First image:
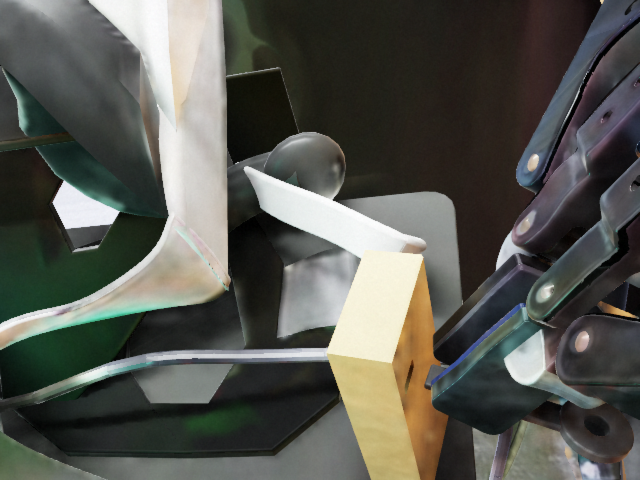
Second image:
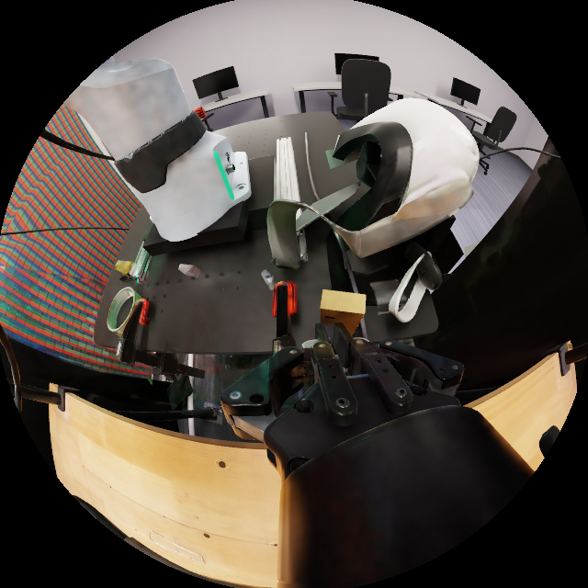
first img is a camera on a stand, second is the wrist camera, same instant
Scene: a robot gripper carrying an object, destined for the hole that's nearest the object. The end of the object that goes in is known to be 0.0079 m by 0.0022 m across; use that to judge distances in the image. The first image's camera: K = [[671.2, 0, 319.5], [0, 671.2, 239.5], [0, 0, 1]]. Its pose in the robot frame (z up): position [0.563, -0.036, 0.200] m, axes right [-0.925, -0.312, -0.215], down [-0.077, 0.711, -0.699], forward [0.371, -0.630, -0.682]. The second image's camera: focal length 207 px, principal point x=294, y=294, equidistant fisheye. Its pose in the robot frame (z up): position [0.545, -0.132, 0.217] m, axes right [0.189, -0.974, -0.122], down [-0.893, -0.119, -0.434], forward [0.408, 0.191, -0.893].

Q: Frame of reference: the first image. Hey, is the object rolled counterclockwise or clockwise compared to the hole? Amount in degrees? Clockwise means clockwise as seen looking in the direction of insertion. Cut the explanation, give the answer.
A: 9° clockwise
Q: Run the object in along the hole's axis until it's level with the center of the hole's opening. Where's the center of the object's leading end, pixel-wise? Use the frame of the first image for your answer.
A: x=411, y=373
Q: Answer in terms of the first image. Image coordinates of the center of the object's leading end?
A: x=427, y=375
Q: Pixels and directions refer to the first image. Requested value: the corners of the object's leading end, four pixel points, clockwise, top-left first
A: x=431, y=362, x=429, y=367, x=423, y=389, x=424, y=383
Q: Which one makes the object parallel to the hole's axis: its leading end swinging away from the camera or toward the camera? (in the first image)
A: Away
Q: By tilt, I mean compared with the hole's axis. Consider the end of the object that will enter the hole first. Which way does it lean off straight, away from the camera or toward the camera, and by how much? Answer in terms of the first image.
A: Toward the camera, 10°
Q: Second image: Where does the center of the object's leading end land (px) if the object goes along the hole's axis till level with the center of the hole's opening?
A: x=332, y=318
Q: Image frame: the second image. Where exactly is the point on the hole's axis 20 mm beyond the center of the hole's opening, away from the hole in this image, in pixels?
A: x=326, y=339
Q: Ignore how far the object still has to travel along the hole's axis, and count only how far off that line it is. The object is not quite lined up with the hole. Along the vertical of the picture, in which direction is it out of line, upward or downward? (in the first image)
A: Upward
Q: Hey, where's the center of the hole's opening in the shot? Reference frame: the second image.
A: x=329, y=317
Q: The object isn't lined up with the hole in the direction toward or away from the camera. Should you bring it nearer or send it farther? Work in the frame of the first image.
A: Nearer
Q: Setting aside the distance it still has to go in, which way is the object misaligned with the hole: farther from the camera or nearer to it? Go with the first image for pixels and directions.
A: Farther
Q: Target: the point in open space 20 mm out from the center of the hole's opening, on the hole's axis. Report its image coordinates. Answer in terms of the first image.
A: x=485, y=388
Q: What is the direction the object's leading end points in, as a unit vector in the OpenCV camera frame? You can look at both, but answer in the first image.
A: [-0.94, -0.27, 0.23]
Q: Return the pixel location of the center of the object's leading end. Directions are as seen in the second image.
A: x=331, y=323
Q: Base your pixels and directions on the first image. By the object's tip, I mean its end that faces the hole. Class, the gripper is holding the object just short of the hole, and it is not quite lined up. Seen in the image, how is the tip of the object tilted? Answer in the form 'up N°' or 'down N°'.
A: up 9°
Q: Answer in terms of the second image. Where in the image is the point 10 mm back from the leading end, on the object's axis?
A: x=329, y=334
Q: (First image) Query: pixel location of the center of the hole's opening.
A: x=409, y=376
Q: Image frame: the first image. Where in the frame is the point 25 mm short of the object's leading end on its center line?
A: x=520, y=405
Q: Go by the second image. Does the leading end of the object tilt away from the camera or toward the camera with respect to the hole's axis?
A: Toward
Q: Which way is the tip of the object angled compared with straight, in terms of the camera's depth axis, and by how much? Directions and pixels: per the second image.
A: Toward the camera, 13°
